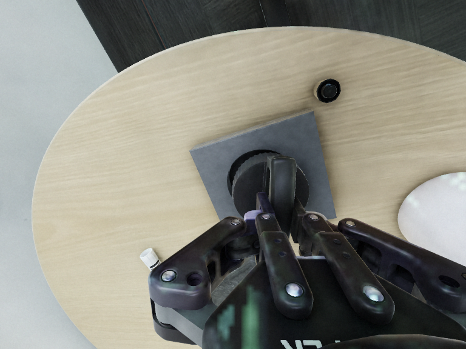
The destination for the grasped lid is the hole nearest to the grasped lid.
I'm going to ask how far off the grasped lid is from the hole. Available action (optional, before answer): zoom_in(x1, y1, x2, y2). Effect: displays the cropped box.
zoom_in(180, 100, 350, 270)
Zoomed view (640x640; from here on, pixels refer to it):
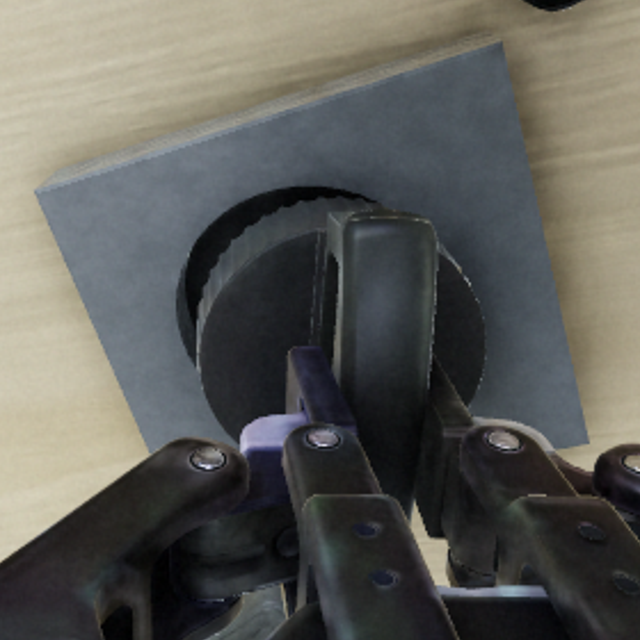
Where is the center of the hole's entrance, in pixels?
(308, 315)
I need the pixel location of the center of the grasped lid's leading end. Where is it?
(329, 322)
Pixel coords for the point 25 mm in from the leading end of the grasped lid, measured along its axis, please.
(344, 368)
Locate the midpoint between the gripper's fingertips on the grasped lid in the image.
(357, 390)
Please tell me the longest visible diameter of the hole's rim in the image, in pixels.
273
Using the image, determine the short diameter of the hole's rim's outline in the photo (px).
242
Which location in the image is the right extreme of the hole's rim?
(448, 326)
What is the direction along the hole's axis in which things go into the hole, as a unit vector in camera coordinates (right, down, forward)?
[0.16, -0.40, 0.90]
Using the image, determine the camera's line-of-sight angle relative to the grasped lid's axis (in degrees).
26
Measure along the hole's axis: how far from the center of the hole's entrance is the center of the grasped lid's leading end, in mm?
6 mm
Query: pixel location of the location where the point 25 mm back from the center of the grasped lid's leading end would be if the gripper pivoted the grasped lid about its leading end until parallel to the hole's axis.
(326, 371)
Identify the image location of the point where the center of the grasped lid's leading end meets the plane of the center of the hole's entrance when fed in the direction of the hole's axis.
(329, 311)
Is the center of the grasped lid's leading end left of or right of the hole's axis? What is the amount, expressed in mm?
5 mm right
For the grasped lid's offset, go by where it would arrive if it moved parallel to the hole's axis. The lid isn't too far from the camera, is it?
No, it isn't.
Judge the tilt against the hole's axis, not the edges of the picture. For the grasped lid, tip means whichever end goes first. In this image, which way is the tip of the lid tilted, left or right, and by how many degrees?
Left, 9 degrees
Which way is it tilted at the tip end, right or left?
left
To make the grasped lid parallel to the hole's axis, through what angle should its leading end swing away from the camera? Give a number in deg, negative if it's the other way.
-2
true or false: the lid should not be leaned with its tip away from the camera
true
